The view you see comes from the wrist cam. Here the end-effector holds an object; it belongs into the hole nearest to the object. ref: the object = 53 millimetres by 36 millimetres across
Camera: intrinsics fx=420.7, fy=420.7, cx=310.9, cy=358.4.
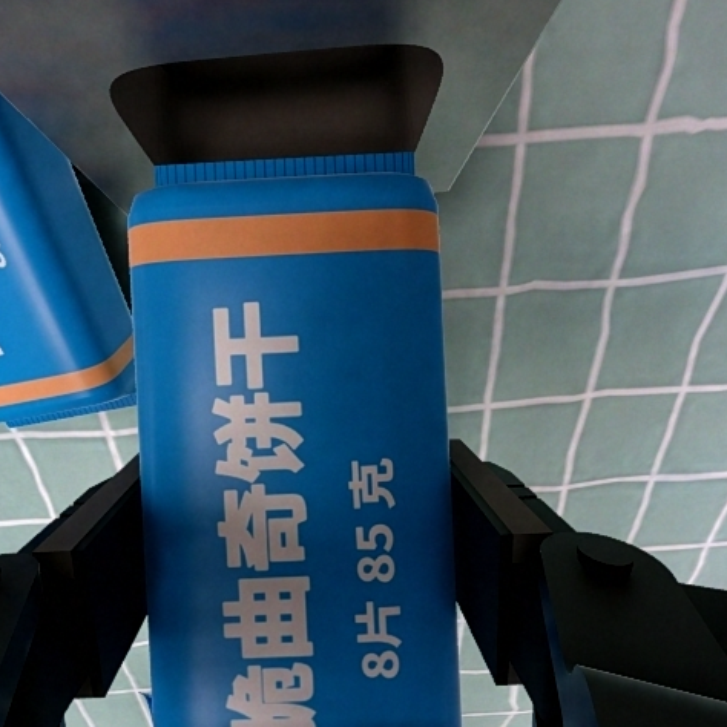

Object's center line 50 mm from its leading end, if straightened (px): (303, 416)
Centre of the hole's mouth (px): (283, 134)
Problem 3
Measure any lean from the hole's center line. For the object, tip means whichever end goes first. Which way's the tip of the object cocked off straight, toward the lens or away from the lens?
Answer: Toward
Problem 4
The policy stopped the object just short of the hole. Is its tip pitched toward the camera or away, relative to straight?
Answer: Its tip is pitched toward the camera.
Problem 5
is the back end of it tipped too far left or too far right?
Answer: left
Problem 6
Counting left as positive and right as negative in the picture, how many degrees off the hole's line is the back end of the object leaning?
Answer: 2°
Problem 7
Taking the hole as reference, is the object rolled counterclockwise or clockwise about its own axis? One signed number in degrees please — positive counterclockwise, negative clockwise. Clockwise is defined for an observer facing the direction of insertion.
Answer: 0
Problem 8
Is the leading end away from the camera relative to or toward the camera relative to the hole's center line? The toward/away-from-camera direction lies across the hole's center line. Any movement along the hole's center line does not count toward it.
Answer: Away
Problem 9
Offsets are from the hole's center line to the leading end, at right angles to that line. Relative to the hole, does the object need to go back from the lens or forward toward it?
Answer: Forward toward the lens, 4 mm.
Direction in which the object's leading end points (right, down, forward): [-0.05, -1.00, -0.01]
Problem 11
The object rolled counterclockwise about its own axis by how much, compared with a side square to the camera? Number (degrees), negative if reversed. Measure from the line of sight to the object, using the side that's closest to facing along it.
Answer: 3
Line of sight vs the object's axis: 65°
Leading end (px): (283, 159)
